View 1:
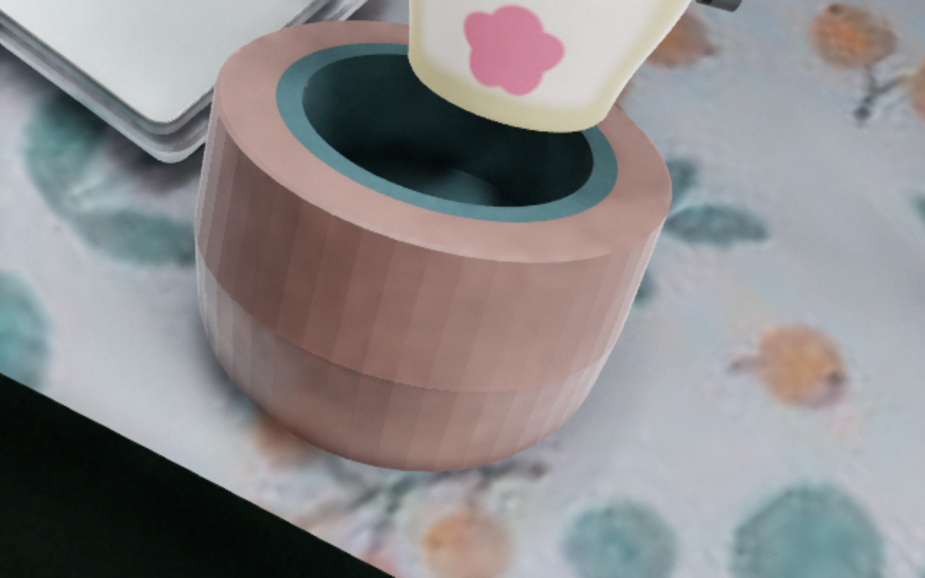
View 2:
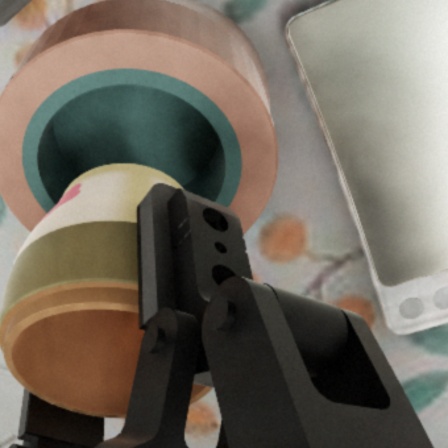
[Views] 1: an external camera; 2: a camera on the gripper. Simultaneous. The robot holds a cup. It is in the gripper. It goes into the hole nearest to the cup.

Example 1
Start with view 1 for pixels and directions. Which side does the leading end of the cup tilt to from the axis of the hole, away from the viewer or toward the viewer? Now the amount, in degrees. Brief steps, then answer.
If it were straight, the cup would be seen about 66° from end-on
It's seen about 69° from end-on
Its back end leans 69 - 66 = 3° away from the viewer, so its leading end points toward the viewer
=> 3 degrees toward
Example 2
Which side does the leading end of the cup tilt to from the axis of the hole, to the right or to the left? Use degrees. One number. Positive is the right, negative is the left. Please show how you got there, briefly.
Leading end at (507, 83)
10 mm back along its center line: (522, 36)
If it were straight, that would be at (521, 37)
The difference has a component of 0.7 px to the right
At about 5.23 px/mm, that's 0.7 / 5.23 = 0.1 mm
Its back end leans asin(0.1 / 10) = 1° that way, so its leading end points to the left
=> -1
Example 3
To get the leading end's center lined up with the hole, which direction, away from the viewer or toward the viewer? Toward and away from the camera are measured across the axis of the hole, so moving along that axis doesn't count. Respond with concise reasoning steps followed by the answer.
View 1: leading end at (507, 83), hole at (450, 124)
View 2: leading end at (126, 214), hole at (130, 169)
Let g be the gap along the axis, d the offset away from view 1's camera, and s the offset to the right in view 1
s ≈ 8.7 mm
In view 1 it looks 10.5 mm out along the axis: 0.9 g + 0.44 d - 0.01 s = 10.5
In view 2 it looks 0.9 mm across the axis (right is positive): 0.87 d - 0.5 s = 0.9
Solving: g = 8.8 mm, d = 6.0 mm
=> Toward
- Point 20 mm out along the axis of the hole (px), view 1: (475, 31)
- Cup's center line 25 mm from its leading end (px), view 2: (120, 275)
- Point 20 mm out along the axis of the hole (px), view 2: (124, 210)
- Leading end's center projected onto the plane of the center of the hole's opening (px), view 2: (129, 196)
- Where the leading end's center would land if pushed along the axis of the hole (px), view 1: (496, 123)
